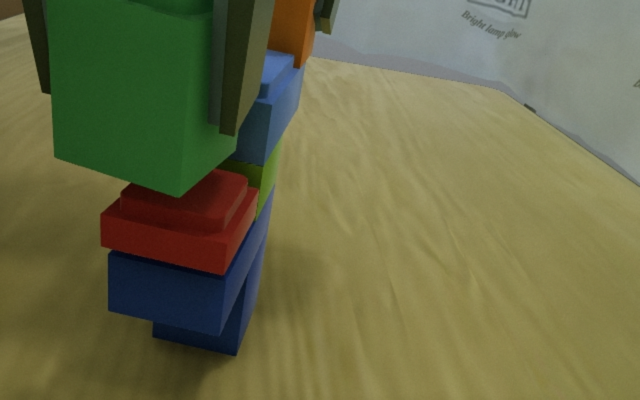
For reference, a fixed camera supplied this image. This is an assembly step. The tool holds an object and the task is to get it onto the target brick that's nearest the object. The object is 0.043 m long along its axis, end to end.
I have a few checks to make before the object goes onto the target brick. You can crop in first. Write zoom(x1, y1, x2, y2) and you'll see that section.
zoom(0, 0, 390, 390)
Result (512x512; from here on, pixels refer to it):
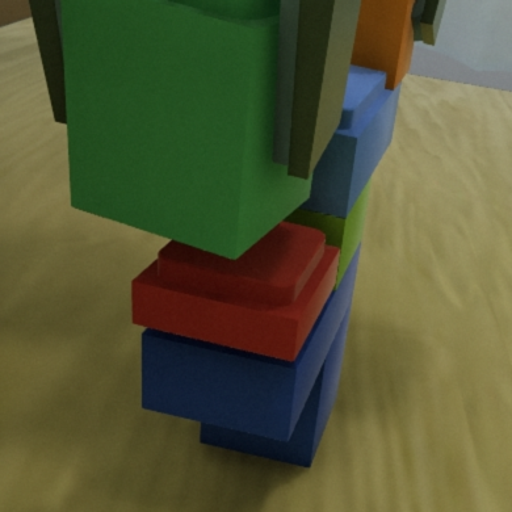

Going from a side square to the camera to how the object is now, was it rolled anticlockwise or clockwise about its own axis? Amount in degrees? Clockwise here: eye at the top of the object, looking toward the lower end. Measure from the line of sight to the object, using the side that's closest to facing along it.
Clockwise, 30°

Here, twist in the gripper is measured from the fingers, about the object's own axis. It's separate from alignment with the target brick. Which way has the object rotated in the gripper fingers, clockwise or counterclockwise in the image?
Clockwise

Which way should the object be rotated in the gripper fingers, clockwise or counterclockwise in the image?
Counterclockwise

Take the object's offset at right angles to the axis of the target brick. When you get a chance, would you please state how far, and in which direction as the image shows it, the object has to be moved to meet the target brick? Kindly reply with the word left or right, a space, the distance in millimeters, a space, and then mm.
right 9.3 mm

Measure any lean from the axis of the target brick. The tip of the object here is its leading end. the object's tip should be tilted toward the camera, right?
yes

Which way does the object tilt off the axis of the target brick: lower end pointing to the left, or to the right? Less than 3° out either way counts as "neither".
neither

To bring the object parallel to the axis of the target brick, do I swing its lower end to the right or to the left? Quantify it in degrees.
Right, 1°

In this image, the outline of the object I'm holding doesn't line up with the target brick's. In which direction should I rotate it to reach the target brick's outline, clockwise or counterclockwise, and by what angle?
Counterclockwise, 7°.

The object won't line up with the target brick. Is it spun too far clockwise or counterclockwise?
It's spun 7° too far clockwise.

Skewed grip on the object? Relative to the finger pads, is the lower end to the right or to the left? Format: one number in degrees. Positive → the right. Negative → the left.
0
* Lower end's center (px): (200, 202)
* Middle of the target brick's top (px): (247, 242)
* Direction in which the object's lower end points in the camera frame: [-0.20, 0.86, 0.47]
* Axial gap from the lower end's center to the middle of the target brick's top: 7.4 mm
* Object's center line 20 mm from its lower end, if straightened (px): (205, 100)
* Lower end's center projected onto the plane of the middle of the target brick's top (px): (199, 236)
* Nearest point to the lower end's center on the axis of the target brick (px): (250, 208)
